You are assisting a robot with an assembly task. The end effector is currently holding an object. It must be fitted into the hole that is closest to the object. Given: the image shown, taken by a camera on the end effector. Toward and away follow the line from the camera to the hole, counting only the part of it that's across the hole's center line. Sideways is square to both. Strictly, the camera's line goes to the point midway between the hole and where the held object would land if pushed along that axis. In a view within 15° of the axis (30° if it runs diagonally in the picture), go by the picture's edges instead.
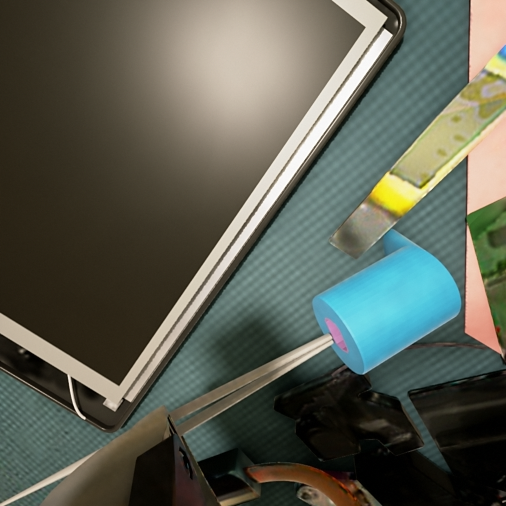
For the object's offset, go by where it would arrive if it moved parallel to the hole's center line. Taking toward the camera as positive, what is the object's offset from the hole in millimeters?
-4.8 mm
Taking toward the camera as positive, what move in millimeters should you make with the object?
4.8 mm
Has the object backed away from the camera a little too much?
Yes
